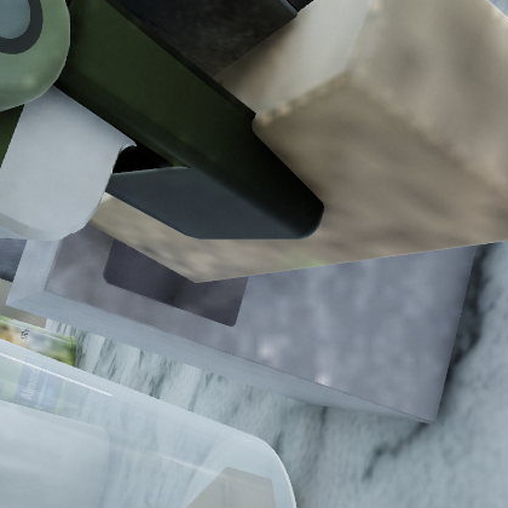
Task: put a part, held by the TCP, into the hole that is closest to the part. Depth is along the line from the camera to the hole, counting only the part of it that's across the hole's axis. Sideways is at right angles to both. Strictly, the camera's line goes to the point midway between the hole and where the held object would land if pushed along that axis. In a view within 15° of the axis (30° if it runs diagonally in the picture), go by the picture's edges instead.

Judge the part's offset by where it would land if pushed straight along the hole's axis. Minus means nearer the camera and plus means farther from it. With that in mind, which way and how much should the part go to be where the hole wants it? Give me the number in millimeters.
+2.9 mm

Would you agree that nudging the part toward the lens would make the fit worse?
Yes

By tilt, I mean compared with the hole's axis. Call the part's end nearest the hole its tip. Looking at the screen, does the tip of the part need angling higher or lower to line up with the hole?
Lower

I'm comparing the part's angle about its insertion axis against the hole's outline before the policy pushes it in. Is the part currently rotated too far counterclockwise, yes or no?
No.

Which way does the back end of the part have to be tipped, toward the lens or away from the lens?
Toward the lens

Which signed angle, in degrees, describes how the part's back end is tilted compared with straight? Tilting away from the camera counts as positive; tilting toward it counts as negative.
+3°

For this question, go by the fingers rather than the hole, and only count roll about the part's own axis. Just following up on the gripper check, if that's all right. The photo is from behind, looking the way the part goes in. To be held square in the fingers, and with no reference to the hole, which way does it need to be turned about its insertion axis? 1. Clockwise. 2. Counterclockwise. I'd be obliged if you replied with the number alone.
2

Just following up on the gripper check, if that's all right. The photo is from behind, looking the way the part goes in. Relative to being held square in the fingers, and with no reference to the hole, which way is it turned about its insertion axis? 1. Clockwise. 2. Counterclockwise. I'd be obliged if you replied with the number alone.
1

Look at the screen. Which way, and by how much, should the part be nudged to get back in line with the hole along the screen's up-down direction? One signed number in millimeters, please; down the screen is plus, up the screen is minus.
+9.4 mm

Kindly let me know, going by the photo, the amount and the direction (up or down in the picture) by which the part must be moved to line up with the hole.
Down, 9.4 mm

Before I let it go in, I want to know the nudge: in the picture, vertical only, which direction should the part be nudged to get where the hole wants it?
Down
